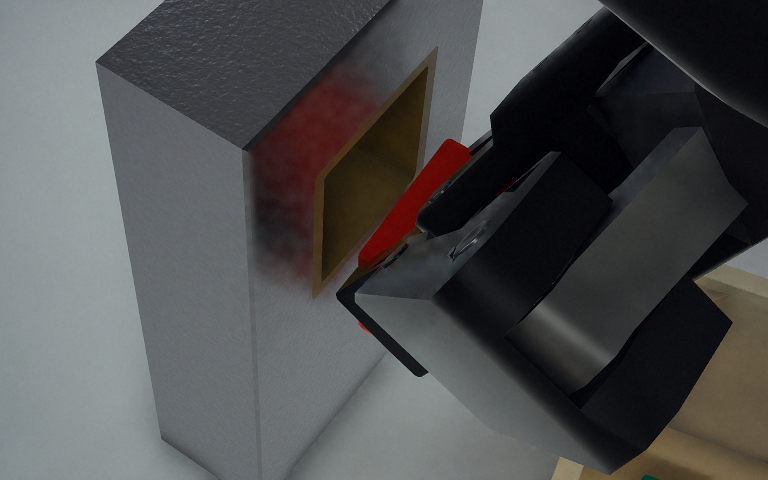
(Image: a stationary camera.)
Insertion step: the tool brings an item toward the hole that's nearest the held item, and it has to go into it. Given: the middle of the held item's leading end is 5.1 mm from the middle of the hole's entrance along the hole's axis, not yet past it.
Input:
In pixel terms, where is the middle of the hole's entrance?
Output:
(373, 176)
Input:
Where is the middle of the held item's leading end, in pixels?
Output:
(400, 233)
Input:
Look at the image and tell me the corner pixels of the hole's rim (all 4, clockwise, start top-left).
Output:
(428, 64), (415, 176), (321, 283), (324, 176)
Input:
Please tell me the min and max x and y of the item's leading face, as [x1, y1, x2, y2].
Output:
[355, 134, 447, 327]
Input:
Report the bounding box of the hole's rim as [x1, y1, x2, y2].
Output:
[321, 64, 428, 283]
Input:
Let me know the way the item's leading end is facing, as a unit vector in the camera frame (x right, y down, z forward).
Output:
[-0.83, -0.50, 0.25]
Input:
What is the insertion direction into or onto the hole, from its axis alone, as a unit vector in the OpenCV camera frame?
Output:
[-0.82, -0.49, 0.29]
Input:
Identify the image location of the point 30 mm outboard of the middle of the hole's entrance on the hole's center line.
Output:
(517, 260)
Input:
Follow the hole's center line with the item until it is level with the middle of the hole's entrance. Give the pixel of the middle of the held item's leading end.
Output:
(377, 220)
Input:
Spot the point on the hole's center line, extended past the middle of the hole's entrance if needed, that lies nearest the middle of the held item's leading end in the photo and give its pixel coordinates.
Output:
(397, 190)
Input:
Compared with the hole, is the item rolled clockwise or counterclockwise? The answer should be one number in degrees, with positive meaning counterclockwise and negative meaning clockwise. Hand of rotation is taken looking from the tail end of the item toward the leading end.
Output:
+6.7
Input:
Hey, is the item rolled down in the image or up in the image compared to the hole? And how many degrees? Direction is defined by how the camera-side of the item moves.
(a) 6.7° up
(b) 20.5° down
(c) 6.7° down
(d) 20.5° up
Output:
c
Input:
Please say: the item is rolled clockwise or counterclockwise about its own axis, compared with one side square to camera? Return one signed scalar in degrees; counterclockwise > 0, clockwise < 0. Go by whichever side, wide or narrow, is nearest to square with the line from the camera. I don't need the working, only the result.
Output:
-25.2
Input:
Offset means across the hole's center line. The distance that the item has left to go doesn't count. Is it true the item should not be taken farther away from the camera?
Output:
Yes
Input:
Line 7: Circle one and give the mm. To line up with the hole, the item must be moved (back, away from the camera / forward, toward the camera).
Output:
Forward, toward the camera, 15 mm
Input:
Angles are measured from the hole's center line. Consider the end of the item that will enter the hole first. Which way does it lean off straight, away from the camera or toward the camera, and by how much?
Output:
Toward the camera, 2.4°
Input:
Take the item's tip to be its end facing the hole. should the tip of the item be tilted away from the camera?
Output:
yes
